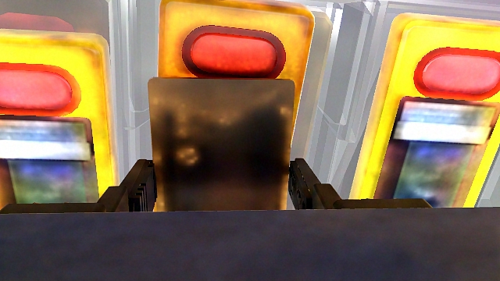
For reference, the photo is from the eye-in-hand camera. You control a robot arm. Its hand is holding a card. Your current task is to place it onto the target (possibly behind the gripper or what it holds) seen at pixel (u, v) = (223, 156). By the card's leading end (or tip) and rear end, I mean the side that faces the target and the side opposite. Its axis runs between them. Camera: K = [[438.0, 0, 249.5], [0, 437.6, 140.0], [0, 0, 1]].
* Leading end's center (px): [221, 180]
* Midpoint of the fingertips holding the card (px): [221, 176]
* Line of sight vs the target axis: 30°
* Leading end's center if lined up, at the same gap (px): [223, 169]
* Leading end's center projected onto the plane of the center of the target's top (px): [221, 166]

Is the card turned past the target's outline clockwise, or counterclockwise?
counterclockwise

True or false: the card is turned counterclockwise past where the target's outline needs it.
True

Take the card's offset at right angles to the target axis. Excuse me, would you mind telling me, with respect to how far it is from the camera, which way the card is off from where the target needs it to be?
Too far from the camera

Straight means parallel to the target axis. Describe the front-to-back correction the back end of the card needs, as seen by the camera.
Leaning away from the camera
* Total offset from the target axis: 5.3 mm
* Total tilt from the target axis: 4°
